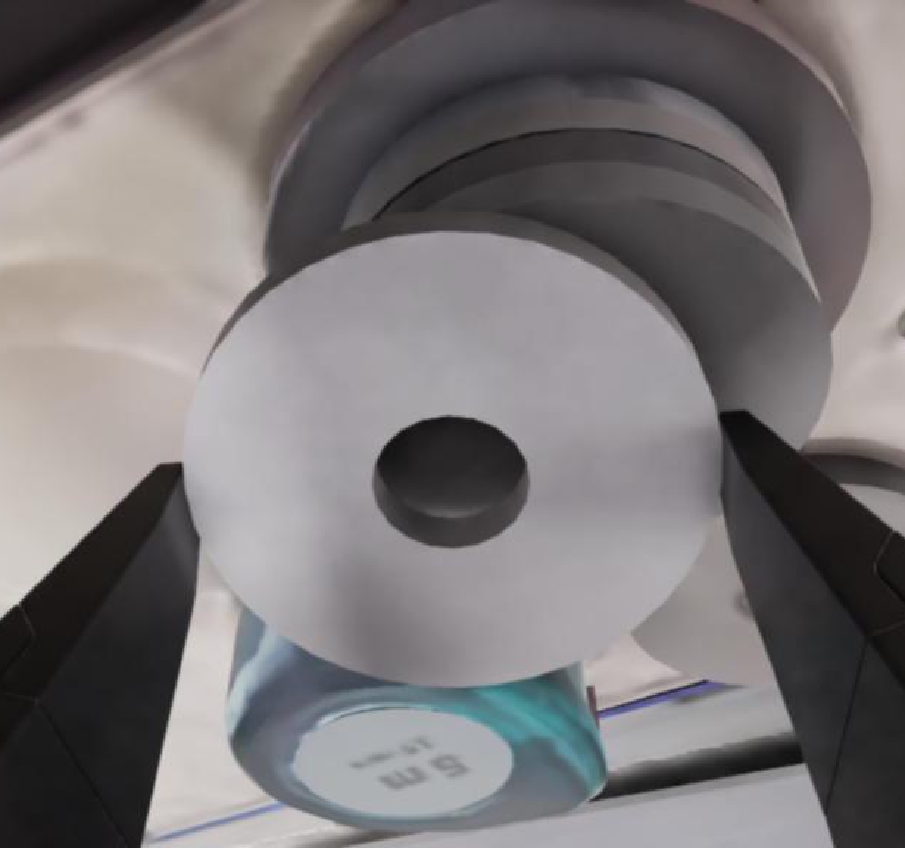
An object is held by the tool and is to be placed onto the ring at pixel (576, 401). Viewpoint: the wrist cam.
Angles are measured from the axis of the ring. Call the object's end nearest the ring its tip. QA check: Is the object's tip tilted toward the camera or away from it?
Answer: The tip is tilted 16° away from the camera.
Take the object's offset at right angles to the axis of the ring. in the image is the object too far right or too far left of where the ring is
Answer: too far left
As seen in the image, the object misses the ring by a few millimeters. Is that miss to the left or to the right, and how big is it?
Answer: To the left, 18.8 mm
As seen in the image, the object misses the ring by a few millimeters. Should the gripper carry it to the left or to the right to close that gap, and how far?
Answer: To the right, 18.8 mm
